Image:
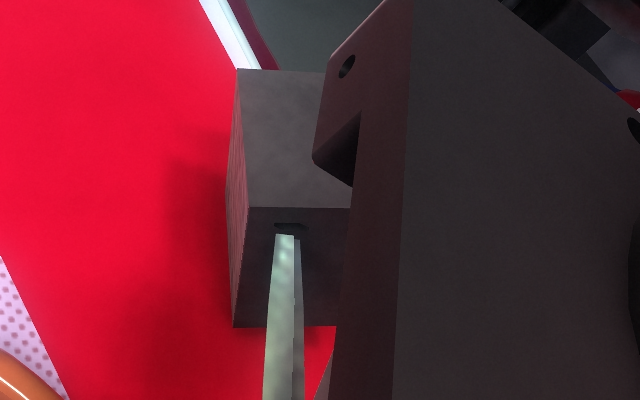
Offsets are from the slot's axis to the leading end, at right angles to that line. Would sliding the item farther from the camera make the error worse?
No
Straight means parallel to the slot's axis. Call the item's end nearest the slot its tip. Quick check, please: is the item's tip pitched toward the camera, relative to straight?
No
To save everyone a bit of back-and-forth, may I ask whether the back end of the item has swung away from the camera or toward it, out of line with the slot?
Toward
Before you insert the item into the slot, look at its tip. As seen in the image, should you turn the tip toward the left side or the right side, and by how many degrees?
The left side, 6 degrees
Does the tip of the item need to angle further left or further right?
Further left
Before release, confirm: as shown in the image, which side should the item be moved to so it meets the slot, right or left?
Right
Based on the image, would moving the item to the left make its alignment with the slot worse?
Yes
